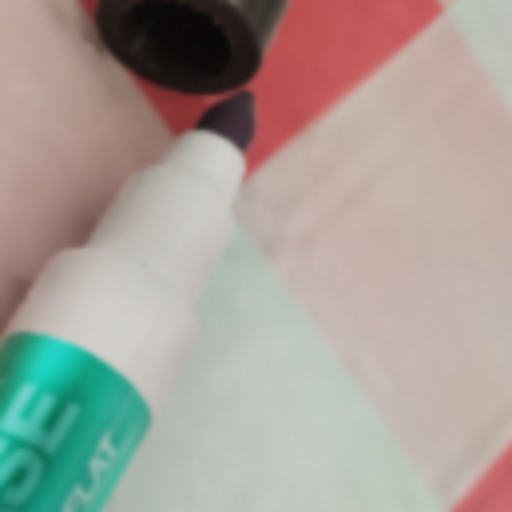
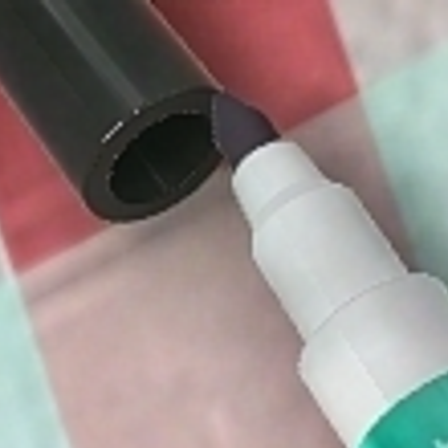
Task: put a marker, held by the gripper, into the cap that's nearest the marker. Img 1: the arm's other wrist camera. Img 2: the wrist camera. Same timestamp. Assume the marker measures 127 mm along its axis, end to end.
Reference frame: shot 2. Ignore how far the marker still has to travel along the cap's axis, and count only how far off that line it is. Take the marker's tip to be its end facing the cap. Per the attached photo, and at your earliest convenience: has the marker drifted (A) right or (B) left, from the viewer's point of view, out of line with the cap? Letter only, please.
A

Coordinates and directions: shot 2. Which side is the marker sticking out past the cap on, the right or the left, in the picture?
right

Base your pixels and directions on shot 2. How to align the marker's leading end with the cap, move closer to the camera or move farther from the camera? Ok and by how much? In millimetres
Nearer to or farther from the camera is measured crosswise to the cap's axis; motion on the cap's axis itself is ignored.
farther, 4.0 mm

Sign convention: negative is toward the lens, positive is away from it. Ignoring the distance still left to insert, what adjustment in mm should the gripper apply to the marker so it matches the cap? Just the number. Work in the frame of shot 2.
4.0

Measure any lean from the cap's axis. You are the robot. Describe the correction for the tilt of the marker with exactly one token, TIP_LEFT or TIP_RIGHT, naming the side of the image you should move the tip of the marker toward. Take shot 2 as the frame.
TIP_LEFT

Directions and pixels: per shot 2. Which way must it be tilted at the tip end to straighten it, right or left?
left
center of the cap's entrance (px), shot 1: (175, 40)
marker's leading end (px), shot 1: (247, 93)
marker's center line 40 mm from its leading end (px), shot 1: (50, 420)
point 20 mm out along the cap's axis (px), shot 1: (89, 203)
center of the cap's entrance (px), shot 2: (162, 159)
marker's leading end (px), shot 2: (218, 95)
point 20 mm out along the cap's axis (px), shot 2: (287, 321)
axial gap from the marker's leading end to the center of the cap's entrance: 0.9 mm
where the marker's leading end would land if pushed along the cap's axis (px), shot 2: (212, 87)
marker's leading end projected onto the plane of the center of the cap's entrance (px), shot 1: (251, 86)
